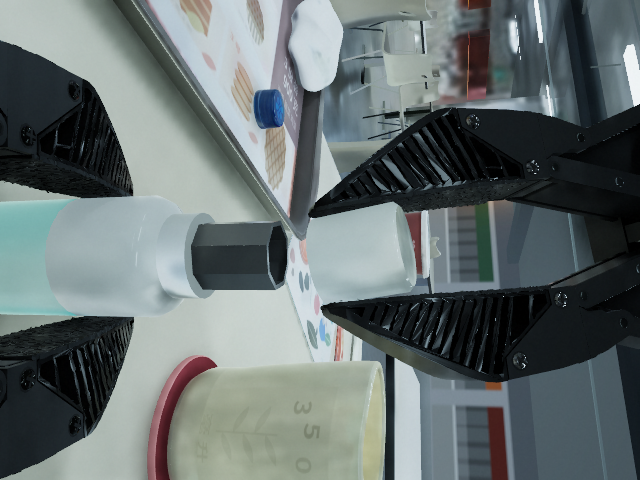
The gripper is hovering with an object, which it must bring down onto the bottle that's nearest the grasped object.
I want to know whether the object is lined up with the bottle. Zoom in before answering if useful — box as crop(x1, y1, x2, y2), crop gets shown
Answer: crop(190, 150, 440, 400)
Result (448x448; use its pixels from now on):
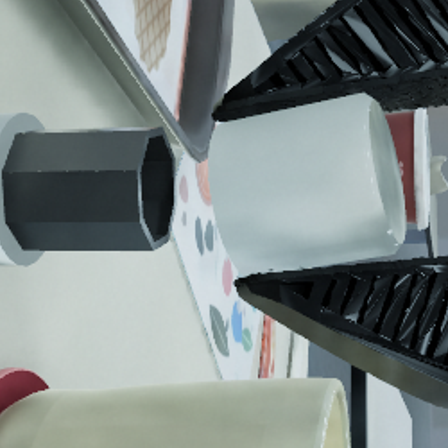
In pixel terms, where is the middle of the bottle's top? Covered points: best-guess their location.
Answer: (158, 188)
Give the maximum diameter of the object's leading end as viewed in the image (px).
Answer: 157
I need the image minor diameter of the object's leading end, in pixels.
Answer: 50
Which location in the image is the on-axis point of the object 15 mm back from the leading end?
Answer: (321, 183)
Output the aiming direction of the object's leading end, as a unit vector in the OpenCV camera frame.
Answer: [-0.93, 0.19, 0.31]
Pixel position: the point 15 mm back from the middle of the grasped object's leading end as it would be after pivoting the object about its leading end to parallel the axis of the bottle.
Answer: (324, 198)
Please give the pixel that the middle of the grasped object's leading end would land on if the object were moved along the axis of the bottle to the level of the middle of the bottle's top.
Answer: (169, 200)
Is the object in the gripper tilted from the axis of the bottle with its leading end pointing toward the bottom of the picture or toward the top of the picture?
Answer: Down
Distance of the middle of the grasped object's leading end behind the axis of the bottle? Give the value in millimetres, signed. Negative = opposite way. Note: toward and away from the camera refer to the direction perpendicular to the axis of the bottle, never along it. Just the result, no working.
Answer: 6
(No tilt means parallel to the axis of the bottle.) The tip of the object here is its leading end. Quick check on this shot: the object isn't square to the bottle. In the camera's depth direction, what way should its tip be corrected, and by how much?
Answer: Toward the camera, 5°
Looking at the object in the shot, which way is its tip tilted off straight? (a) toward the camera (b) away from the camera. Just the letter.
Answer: b
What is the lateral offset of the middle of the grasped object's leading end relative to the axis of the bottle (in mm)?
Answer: 6
